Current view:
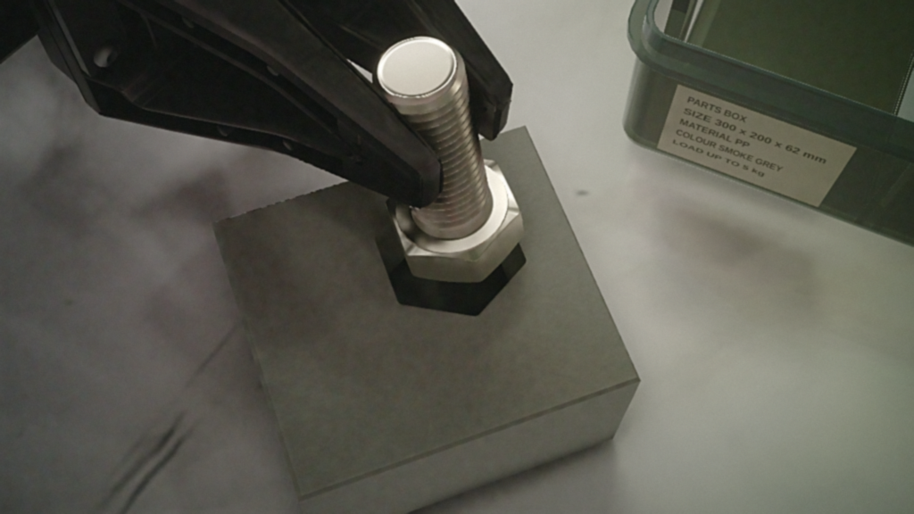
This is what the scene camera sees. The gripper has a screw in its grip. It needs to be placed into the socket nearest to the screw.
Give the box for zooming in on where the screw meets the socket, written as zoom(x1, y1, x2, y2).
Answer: zoom(290, 64, 740, 514)
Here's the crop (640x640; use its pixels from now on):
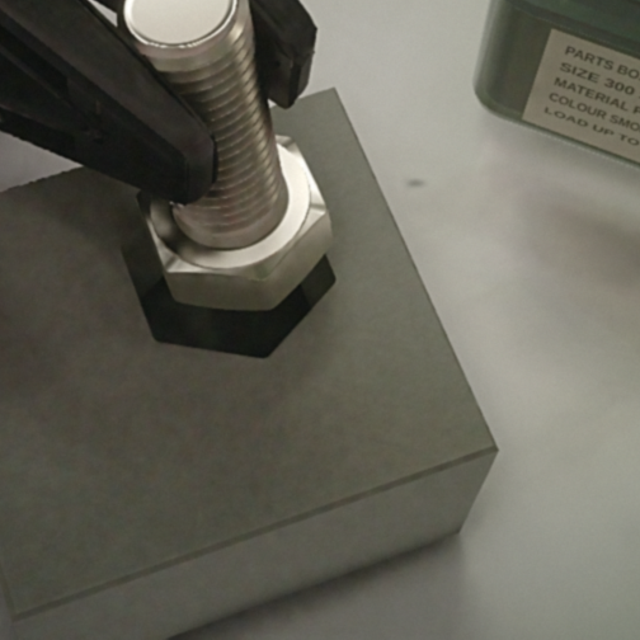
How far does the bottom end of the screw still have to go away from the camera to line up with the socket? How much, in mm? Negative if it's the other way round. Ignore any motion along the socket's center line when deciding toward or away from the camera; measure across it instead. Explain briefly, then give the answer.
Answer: Leading end at (239, 238), socket at (227, 263)
Gap along the axis ≈ 4.3 mm
Pushed straight in, it lands at (239, 252)
Its miss has a component of 11.9 px further from the camera
Scale that way ≈ 6.4 px/mm
Offset = 11.9 / 6.4 = 1.9 mm
So: -1.9
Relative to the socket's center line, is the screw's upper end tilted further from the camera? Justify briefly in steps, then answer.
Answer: If it were straight, the screw would be seen about 26° from end-on
It's seen about 33° from end-on
Its upper end leans 33 - 26 = 7° further from the camera, so its leading end points nearer to the camera
So: yes
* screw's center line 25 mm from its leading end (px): (212, 133)
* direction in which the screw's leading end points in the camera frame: [0.14, 0.52, 0.84]
